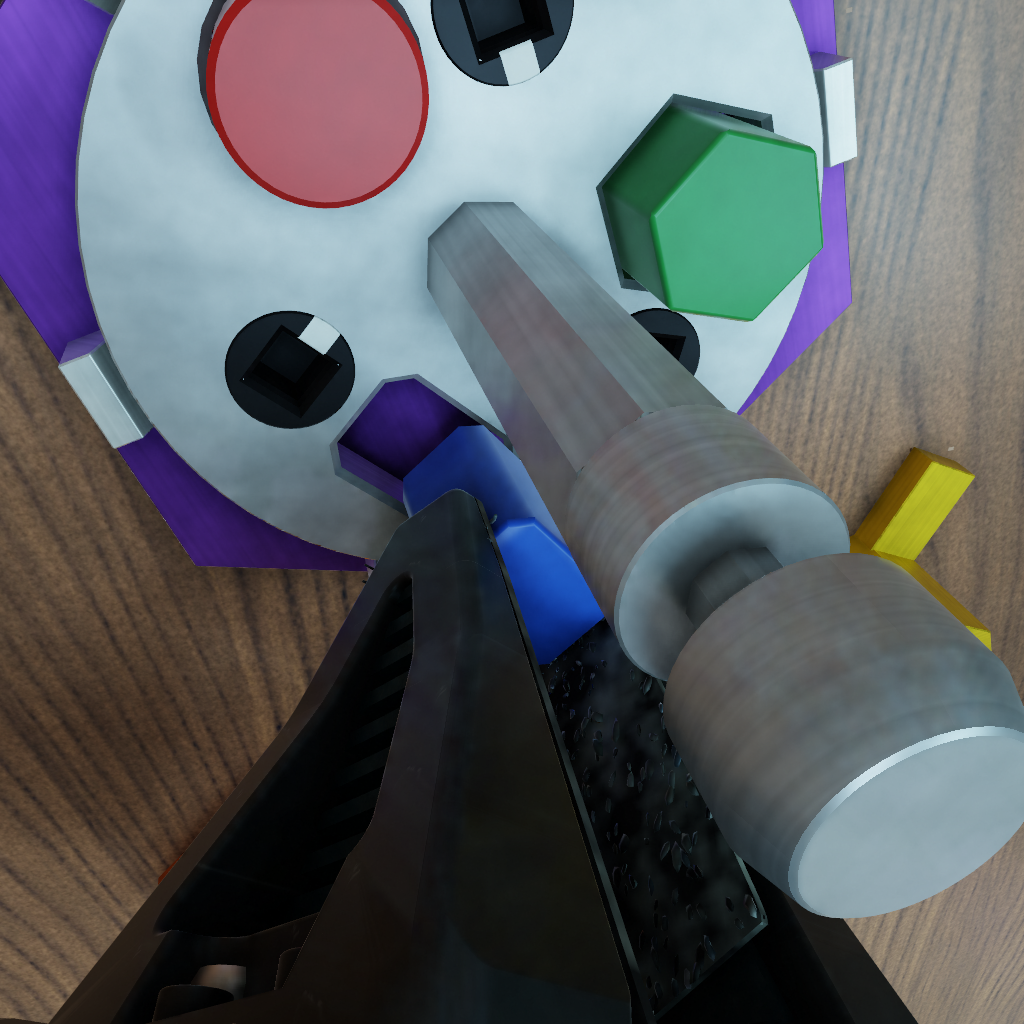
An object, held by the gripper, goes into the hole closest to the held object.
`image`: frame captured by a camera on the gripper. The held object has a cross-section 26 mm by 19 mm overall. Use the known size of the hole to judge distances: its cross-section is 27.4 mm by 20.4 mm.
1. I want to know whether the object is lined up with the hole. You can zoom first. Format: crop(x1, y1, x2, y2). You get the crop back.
crop(250, 230, 670, 650)
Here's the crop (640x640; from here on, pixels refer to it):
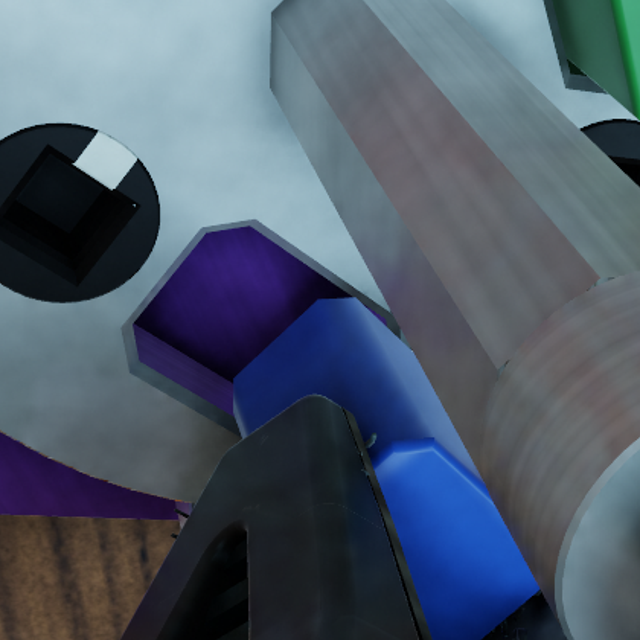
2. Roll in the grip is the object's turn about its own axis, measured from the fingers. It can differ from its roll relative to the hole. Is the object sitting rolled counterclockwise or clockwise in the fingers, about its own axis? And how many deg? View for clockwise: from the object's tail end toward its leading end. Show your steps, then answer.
Across its leading end, its midline runs from (290, 454) to (409, 346)
Square in the fingers, that would run from (298, 460) to (401, 340)
So it's rolled about 8° clockwise
Answer: clockwise, 8°
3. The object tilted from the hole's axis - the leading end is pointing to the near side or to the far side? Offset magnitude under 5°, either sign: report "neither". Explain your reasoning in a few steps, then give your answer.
If it were straight, the object would be seen about 34° from end-on
It's seen about 33° from end-on
Its tail end leans 34 - 33 = 1° to the near side, so its leading end points to the far side
Answer: neither
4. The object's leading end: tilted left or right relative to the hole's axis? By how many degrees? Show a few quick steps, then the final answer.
Leading end at (349, 401)
30 mm back along its center line: (422, 551)
If it were straight, that would be at (417, 557)
The difference has a component of 6.6 px right
At about 10.18 px/mm, that's 6.6 / 10.18 = 0.6 mm
Its tail end leans asin(0.6 / 30) = 1° that way, so its leading end points left
Answer: left, 1°
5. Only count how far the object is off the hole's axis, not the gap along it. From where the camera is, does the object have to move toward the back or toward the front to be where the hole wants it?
front
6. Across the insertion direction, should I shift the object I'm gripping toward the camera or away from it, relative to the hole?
I should shift it toward the camera.
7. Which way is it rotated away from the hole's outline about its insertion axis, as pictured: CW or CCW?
CW
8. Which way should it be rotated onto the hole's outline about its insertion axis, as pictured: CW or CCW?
CCW
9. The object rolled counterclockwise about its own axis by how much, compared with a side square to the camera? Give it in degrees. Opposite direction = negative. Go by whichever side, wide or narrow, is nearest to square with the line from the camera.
19
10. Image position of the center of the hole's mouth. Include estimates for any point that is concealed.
(266, 345)
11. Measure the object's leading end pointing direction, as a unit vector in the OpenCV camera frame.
[-0.27, -0.51, 0.82]
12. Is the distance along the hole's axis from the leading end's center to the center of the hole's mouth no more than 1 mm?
no
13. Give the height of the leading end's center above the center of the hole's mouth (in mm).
3.1 mm
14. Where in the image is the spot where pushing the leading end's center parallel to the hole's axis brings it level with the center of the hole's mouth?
(343, 387)
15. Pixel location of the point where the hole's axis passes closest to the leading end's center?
(271, 358)
